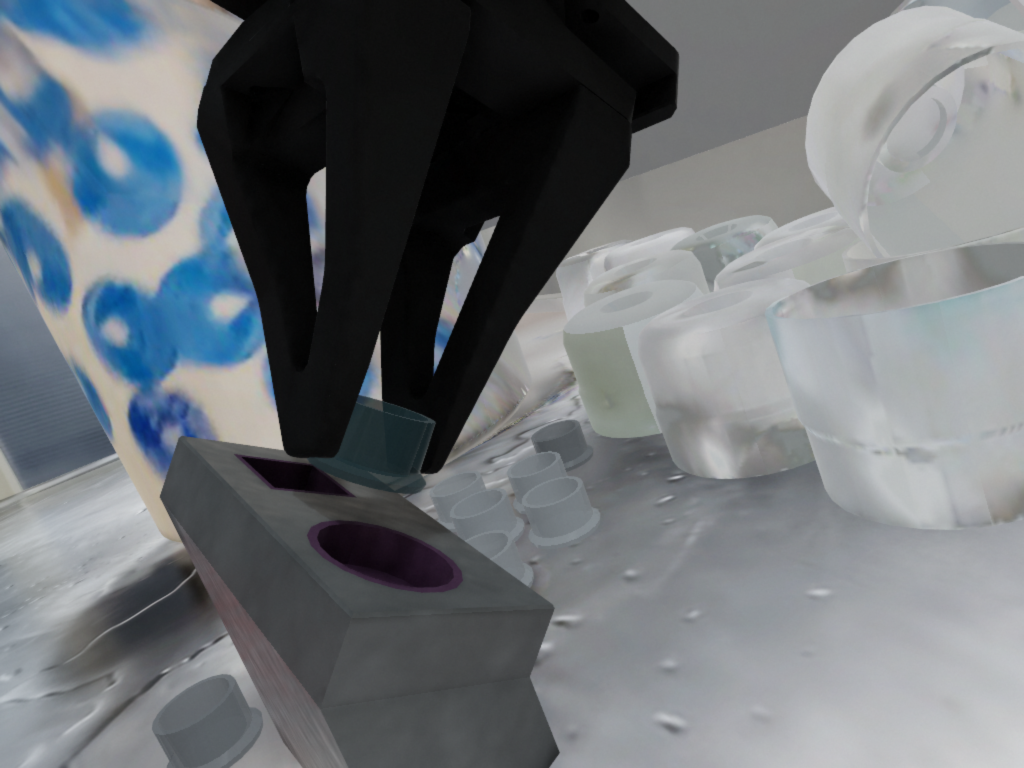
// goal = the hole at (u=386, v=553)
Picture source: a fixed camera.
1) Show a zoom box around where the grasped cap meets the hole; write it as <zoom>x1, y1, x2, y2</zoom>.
<zoom>190, 330, 540, 680</zoom>
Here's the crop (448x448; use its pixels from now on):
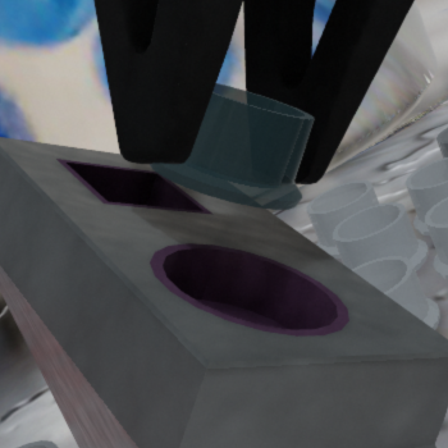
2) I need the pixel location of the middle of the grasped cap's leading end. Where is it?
(224, 183)
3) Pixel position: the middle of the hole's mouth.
(252, 286)
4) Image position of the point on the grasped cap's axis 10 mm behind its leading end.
(245, 118)
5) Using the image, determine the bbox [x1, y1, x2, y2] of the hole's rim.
[163, 248, 337, 329]
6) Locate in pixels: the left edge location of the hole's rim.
(163, 259)
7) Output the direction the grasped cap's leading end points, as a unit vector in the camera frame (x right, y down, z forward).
[-0.31, 0.95, 0.01]
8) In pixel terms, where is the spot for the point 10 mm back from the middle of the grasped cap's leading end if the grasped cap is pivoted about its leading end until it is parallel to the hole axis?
(246, 119)
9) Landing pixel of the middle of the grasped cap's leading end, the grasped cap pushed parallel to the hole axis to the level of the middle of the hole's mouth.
(205, 238)
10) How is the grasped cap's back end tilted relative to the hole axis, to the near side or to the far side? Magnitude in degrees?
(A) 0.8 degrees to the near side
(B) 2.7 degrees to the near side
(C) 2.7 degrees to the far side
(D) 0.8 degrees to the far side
C
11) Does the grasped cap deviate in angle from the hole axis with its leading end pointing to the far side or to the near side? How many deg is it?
Near side, 2.7 degrees
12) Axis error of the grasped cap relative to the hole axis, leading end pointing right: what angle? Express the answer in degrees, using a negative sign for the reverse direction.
1.2
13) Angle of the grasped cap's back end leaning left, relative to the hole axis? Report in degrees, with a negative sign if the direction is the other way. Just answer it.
1.2
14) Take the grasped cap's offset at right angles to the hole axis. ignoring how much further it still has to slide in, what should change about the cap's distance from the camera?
make it closer
